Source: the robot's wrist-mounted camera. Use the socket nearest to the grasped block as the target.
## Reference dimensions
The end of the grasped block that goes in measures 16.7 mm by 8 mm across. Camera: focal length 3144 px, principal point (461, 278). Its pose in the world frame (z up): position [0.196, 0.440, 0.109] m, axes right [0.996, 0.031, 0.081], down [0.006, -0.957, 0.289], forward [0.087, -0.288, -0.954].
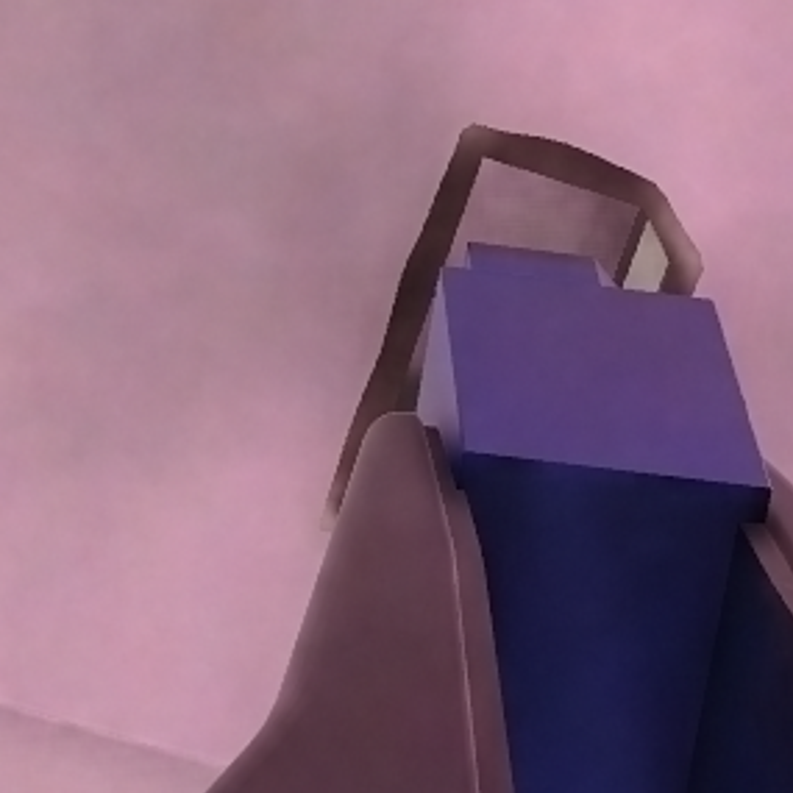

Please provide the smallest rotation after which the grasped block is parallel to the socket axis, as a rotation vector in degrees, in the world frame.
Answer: [-7, 1, 0]
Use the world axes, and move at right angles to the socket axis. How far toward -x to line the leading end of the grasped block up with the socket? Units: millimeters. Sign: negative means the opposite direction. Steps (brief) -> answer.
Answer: Move to the right ≈ 0.6 mm, along [0.95, 0.31, 0.00]
Move further from the camera ≈ 1.8 mm, along [0.31, -0.95, 0.00]
x: 0.6 × 0.95 + 1.8 × 0.31 = 1.1 mm
Answer: -1.1
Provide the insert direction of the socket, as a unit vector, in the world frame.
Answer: [0.00, 0.00, -1.00]
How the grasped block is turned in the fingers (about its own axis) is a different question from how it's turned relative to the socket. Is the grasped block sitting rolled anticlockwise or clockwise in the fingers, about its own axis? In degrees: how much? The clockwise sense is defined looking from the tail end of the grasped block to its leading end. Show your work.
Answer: Across its leading end, its midline runs from (439, 404) to (606, 424)
Square in the fingers, that would run from (439, 406) to (607, 423)
So it's rolled about 1° clockwise
Answer: Clockwise, 1°
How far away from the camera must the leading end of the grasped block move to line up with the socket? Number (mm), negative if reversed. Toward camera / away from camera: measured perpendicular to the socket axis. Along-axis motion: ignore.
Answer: 1.8
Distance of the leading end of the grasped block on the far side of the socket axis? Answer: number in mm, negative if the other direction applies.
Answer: -1.8
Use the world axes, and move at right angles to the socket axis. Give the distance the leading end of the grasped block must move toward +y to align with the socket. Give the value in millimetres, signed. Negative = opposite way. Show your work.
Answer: Move to the right ≈ 0.6 mm, along [0.95, 0.31, 0.00]
Move further from the camera ≈ 1.8 mm, along [0.31, -0.95, 0.00]
y: 0.6 × 0.31 + 1.8 × -0.95 = -1.5 mm
Answer: -1.5
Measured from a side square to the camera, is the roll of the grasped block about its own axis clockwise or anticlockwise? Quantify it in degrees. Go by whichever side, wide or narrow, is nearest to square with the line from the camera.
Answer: Clockwise, 18°
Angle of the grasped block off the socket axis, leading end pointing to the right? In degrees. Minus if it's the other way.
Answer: 3
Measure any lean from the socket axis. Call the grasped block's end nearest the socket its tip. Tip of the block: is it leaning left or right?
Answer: Right.
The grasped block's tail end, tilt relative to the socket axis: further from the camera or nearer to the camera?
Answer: Further
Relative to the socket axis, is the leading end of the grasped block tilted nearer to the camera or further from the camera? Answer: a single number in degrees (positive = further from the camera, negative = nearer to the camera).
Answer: -6
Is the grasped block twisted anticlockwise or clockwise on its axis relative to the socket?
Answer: Anticlockwise
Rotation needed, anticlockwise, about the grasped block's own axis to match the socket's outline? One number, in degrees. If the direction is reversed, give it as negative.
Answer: -11
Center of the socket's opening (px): (520, 366)
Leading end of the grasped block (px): (523, 414)
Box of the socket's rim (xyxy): [363, 161, 665, 551]
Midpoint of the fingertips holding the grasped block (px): (537, 496)
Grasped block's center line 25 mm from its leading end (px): (569, 692)
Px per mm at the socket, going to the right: 19.9
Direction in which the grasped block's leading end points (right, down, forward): [-0.05, -0.40, 0.92]
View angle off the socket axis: 19°
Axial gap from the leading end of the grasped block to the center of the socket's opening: 11.8 mm
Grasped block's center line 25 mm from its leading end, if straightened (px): (587, 626)
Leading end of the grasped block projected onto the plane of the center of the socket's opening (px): (499, 337)
